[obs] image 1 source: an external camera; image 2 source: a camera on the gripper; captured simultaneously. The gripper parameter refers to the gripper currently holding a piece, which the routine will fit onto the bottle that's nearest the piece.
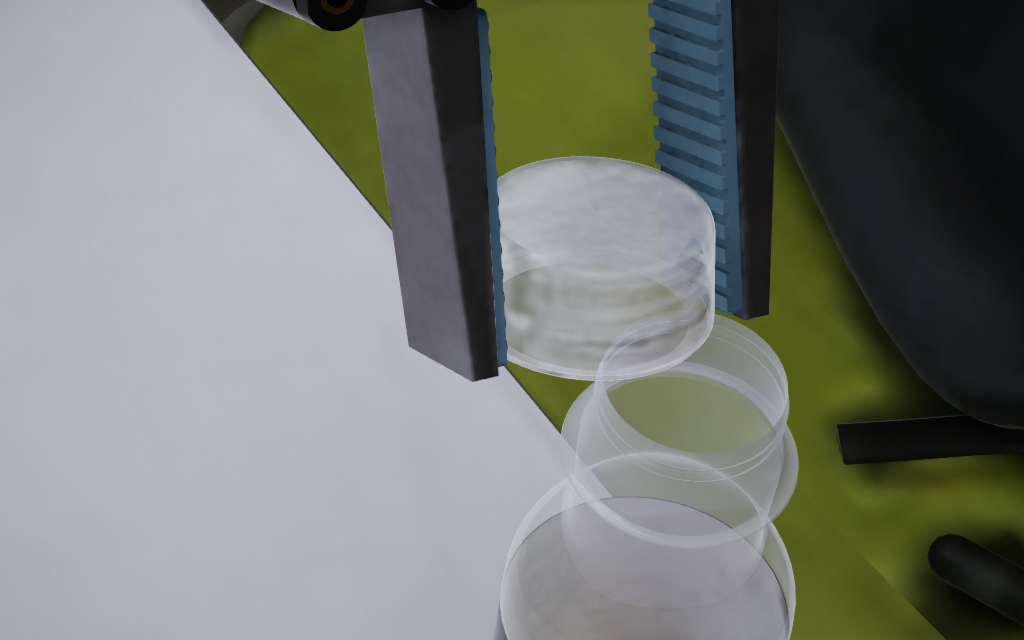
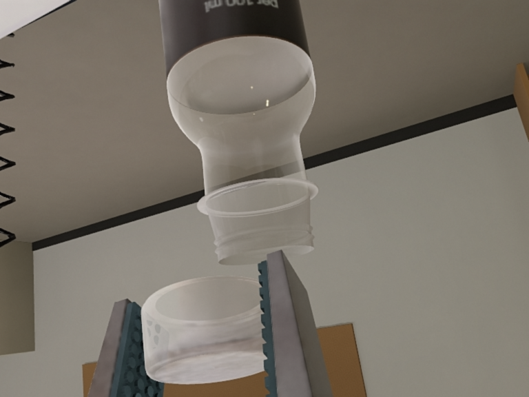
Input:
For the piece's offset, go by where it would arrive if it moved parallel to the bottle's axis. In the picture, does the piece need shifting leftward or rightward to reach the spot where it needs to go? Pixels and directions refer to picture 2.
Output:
It needs shifting rightward.
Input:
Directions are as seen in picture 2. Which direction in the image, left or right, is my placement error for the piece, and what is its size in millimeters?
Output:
Left, 19.8 mm
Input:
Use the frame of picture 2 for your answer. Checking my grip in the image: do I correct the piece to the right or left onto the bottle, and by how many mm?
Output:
Right, 19.8 mm
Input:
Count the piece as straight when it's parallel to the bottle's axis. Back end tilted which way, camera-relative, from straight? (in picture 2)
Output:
Toward the camera.
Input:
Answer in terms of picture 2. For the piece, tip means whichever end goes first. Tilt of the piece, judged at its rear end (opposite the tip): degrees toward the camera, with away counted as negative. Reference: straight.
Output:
17°
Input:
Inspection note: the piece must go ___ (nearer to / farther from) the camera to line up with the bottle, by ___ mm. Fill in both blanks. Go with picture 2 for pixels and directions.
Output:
Farther from, 4.1 mm
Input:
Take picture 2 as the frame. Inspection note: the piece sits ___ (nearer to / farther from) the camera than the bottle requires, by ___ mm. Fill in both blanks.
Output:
Nearer to, 4.1 mm
